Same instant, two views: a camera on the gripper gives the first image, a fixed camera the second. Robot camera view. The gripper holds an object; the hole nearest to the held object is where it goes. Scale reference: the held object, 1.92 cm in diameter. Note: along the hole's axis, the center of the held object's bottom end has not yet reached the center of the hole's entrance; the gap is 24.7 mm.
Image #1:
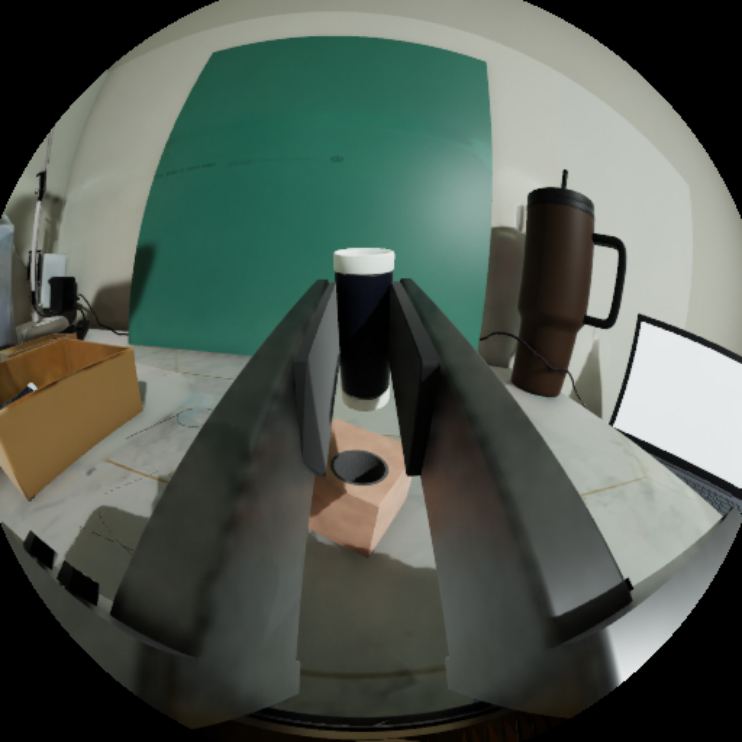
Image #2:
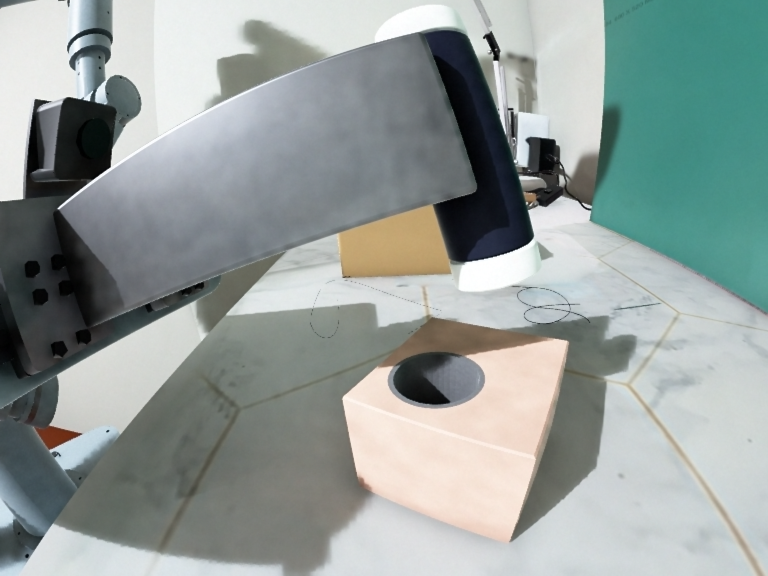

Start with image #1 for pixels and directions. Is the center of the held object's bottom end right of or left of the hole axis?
Left
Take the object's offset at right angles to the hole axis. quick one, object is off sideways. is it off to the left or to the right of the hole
to the left
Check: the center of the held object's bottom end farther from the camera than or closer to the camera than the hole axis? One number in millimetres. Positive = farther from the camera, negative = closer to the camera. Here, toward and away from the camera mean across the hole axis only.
14
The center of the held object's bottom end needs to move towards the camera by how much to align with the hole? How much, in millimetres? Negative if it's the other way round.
14
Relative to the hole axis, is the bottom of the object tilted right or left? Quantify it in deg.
Right, 6°
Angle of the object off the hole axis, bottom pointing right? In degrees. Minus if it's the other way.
6
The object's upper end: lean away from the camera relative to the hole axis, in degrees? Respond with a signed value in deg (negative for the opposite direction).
-14
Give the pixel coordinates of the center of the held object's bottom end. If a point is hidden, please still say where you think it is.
[365, 396]
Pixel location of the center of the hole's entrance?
[359, 466]
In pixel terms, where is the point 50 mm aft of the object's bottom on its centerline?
[364, 272]
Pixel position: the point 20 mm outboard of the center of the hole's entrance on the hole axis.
[365, 423]
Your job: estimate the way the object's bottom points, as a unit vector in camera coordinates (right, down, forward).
[0.00, 0.85, 0.53]
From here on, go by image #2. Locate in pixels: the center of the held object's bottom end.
[498, 276]
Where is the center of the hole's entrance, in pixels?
[436, 377]
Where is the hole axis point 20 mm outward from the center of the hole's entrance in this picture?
[435, 300]
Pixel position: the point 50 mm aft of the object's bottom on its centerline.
[427, 53]
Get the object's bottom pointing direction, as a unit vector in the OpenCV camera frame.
[0.30, 0.93, 0.20]
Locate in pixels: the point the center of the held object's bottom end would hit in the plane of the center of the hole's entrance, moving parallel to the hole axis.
[493, 372]
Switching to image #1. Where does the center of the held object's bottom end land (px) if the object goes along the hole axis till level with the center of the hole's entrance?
[358, 447]
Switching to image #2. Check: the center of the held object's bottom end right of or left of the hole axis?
Right
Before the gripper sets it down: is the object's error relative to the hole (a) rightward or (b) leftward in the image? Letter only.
a
